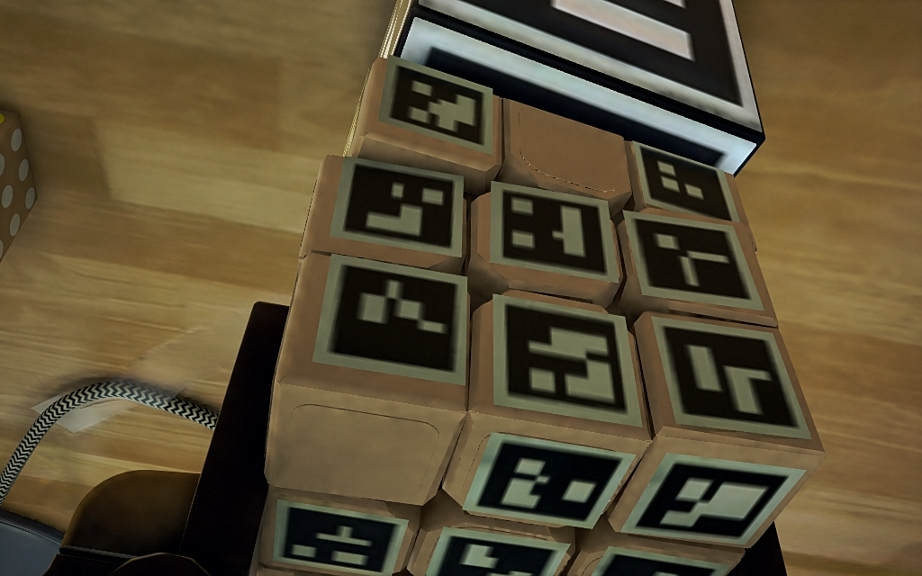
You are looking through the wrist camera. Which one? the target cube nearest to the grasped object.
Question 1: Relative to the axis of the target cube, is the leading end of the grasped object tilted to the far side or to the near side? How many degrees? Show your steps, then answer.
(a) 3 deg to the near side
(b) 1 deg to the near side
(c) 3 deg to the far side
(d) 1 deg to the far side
If it were straight, the grasped object would be seen about 45° from end-on
It's seen about 42° from end-on
Its rear end leans 45 - 42 = 3° to the near side, so its leading end points to the far side
Answer: c
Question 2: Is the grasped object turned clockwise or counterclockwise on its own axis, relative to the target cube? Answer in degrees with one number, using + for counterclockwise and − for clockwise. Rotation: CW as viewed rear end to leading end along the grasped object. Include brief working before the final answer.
Across its leading end, its midline runs from (330, 198) to (654, 295)
Matched to the target cube, that would run from (331, 195) to (652, 297)
So it's rolled about 1° counterclockwise
Answer: 1
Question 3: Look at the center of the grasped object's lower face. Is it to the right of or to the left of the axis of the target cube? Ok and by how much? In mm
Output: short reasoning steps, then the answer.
Leading end at (498, 248), target cube at (520, 208)
Gap along the axis ≈ 5.9 mm
Pushed straight on, it lands at (500, 223)
Its miss has a component of 19.4 px left
Scale that way ≈ 5.96 px/mm
Offset = 19.4 / 5.96 = 3.3 mm
Answer: left, 3.3 mm
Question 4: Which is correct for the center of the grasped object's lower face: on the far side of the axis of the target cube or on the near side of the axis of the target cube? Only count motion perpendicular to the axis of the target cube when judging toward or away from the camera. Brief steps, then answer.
Leading end at (498, 248), target cube at (520, 208)
Gap along the axis ≈ 5.9 mm
Pushed straight on, it lands at (500, 223)
Its miss has a component of 16.8 px to the far side
Scale that way ≈ 4.35 px/mm
Offset = 16.8 / 4.35 = 3.9 mm
Answer: far side
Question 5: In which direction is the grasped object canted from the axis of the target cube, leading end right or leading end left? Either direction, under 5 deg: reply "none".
none
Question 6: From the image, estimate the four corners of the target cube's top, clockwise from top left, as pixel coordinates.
(409, 4), (770, 139), (598, 349), (318, 264)
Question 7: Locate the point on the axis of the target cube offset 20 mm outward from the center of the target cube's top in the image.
(515, 298)
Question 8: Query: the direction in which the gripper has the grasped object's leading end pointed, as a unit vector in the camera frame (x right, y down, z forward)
[0.06, -0.70, 0.71]
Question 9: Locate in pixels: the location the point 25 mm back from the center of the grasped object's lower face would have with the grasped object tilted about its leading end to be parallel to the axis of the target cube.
(488, 370)
